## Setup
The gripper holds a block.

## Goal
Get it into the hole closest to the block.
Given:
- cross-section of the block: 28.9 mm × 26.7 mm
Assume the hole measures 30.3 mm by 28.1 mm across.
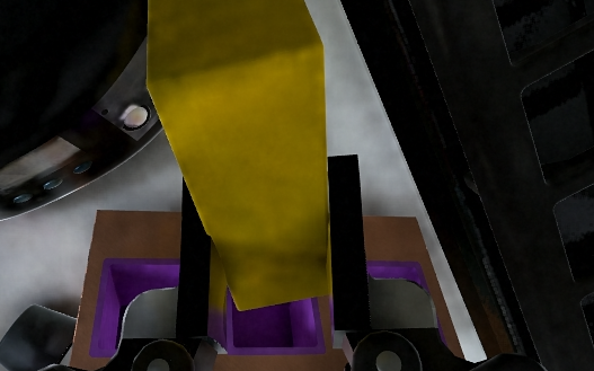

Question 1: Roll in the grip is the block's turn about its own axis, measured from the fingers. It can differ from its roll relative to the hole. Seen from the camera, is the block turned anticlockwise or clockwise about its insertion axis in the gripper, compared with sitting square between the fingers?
Anticlockwise
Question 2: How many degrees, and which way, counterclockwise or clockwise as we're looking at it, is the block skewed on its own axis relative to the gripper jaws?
8.9 degrees counterclockwise
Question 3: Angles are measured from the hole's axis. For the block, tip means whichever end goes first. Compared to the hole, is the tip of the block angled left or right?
Right.
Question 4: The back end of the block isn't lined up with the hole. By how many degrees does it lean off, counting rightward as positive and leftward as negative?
-15.0°
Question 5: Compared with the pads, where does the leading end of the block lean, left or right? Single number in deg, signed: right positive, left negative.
2.3
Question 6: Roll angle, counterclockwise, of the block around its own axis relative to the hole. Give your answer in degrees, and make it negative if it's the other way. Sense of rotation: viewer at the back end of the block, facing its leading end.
4.3
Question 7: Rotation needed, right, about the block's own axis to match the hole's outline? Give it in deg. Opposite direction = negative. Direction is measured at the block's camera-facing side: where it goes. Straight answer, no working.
-4.3
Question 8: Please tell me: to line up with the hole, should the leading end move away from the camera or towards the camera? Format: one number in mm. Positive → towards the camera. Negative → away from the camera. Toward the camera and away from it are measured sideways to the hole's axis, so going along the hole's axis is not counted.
0
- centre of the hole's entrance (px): (272, 304)
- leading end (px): (275, 260)
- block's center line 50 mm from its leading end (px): (250, 140)
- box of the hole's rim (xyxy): [230, 265, 318, 347]
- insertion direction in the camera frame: [-0.10, 0.60, 0.79]
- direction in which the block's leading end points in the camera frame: [0.17, 0.61, 0.78]
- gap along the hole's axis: 27 mm
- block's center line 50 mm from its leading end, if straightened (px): (314, 141)
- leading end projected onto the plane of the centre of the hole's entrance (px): (263, 299)
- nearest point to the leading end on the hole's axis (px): (286, 265)
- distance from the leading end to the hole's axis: 3 mm
